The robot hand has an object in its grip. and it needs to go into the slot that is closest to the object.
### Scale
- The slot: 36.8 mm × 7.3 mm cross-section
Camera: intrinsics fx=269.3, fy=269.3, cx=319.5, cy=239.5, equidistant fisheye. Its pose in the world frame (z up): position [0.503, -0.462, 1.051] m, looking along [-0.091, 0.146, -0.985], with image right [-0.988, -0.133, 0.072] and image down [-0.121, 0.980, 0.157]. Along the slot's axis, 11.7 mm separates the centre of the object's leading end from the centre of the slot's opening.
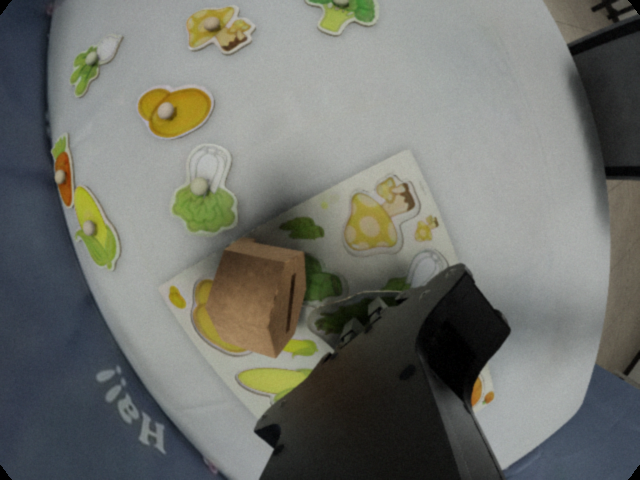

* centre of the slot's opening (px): (290, 304)
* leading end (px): (307, 319)
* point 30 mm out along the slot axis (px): (341, 315)
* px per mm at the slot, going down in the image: 1.7
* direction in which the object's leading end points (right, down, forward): [-0.97, -0.14, 0.21]
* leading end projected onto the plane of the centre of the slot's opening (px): (287, 314)
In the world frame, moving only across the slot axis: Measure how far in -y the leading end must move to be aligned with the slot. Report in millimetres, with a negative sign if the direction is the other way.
5.4
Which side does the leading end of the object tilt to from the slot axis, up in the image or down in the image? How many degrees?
1.2° down
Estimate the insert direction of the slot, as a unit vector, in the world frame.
[0.95, 0.00, -0.30]
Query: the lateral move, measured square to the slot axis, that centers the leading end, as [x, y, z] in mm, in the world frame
[-1.1, -5.4, -3.4]
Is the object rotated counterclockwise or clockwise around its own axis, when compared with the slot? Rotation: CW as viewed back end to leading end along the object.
clockwise
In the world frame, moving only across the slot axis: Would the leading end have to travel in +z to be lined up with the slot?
no
